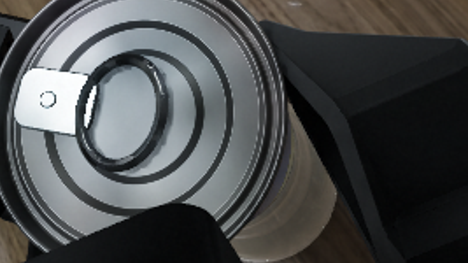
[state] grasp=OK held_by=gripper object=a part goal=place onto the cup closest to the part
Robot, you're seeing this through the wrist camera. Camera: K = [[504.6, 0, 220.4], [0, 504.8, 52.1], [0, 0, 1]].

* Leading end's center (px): (213, 144)
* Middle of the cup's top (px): (222, 151)
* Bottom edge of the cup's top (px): (222, 227)
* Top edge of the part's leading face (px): (212, 66)
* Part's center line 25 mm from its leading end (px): (201, 139)
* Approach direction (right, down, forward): [0.21, 0.34, 0.92]
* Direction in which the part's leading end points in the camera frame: [0.16, 0.24, 0.96]

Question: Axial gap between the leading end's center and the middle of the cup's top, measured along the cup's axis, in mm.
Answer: Unclear when looking along the axis: probably 0 to 22 mm. A look from the side would help.
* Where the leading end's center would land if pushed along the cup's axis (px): (217, 147)
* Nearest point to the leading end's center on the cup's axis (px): (219, 148)

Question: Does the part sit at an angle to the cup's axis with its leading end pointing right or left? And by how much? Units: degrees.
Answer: 3° left

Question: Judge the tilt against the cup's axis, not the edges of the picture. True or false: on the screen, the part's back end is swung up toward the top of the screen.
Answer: False

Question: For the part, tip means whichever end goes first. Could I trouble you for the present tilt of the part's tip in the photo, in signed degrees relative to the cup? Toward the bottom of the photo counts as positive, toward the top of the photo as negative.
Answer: -6°

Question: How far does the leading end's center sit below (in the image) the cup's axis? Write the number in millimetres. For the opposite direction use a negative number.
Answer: -2

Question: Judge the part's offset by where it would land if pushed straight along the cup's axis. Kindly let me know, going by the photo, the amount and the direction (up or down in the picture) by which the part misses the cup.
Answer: Up, 2 mm
